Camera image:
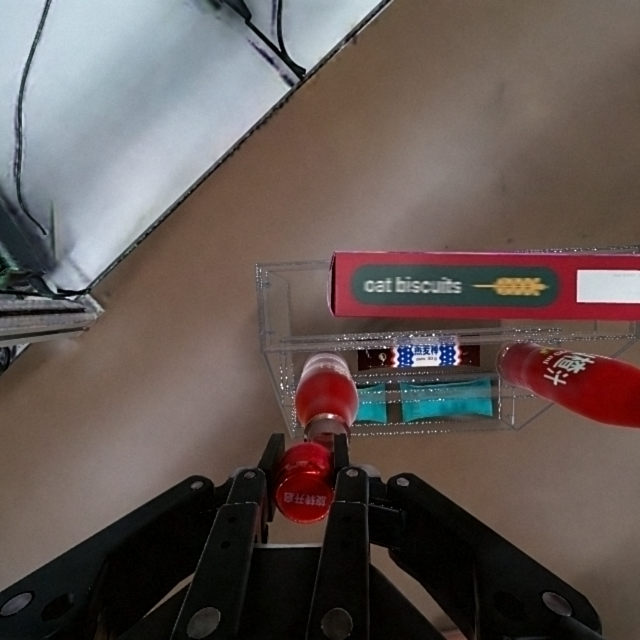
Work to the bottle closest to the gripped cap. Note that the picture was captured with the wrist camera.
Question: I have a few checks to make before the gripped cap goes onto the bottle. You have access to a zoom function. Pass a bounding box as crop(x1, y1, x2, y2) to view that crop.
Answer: crop(240, 400, 390, 550)
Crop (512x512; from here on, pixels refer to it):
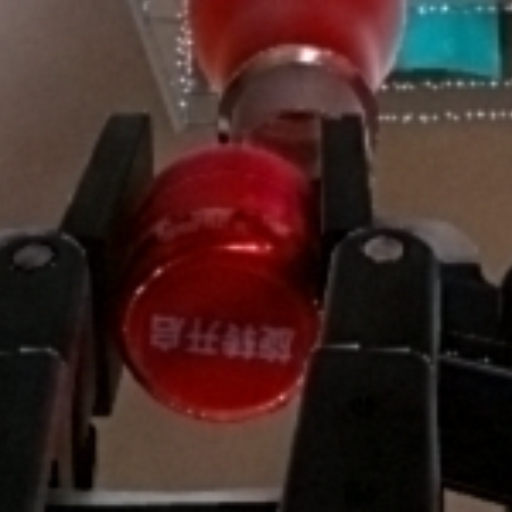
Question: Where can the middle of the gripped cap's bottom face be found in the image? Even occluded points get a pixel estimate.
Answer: (230, 231)
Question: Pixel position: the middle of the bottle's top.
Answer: (299, 179)
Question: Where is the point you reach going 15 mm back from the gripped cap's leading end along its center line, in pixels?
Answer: (224, 312)
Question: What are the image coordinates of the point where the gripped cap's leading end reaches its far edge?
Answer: (227, 317)
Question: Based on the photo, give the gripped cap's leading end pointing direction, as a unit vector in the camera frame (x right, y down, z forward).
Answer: [0.01, -0.17, 0.99]
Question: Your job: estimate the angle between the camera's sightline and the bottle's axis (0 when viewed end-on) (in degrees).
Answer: 29°
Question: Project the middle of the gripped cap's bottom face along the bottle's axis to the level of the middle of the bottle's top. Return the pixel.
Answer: (236, 176)
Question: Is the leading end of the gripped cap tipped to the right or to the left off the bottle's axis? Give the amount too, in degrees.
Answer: Left, 1°
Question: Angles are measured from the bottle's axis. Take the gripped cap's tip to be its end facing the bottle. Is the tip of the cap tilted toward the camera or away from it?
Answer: toward
